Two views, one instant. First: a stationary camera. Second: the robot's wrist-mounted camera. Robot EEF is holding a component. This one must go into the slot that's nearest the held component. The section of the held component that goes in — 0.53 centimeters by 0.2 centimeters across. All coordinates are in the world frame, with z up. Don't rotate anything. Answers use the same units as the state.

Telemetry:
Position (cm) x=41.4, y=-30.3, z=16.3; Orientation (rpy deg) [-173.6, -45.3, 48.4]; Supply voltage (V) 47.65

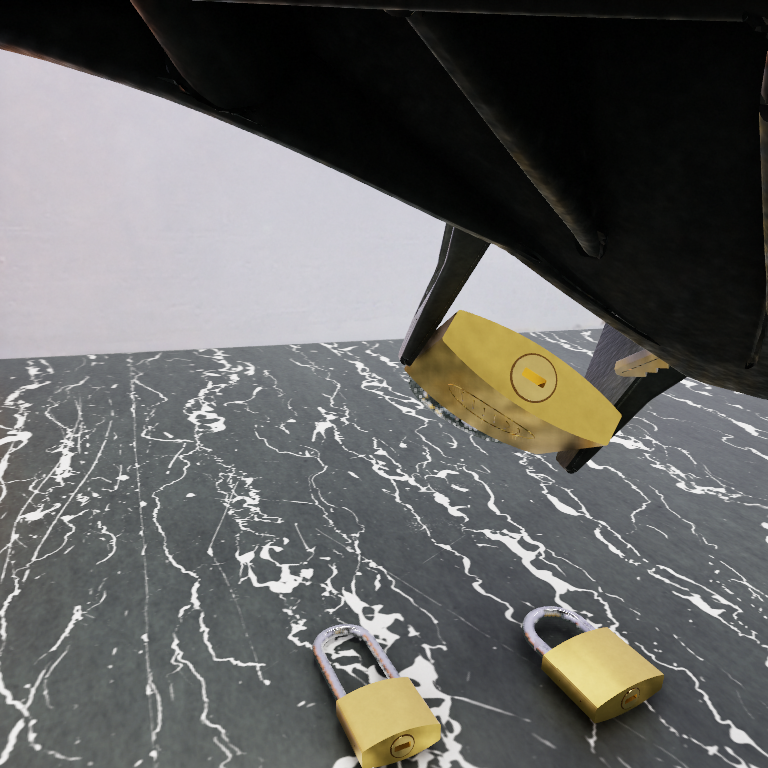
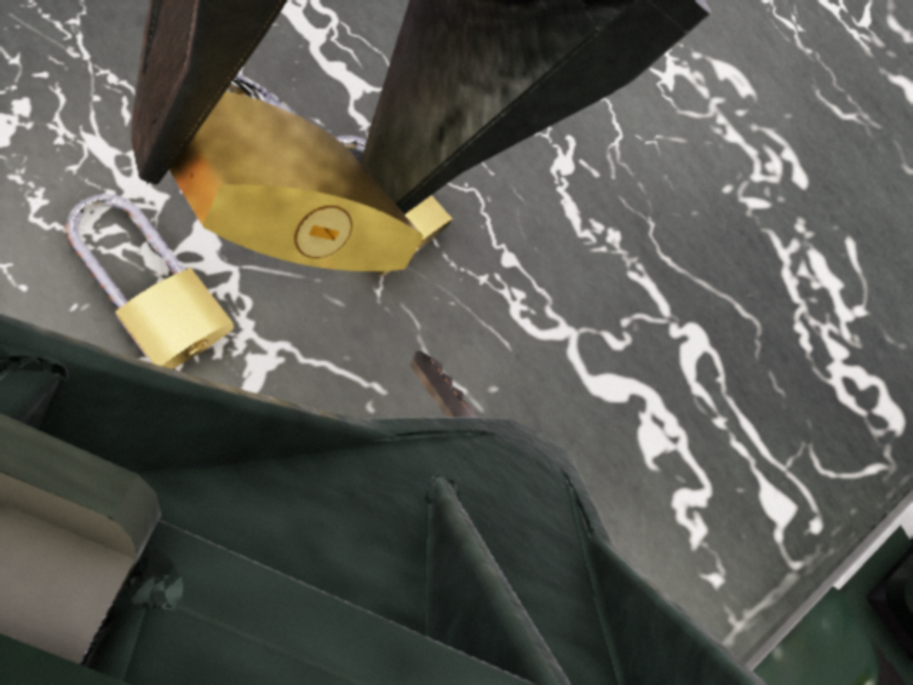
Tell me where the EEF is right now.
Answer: x=41.4, y=-30.3, z=16.3
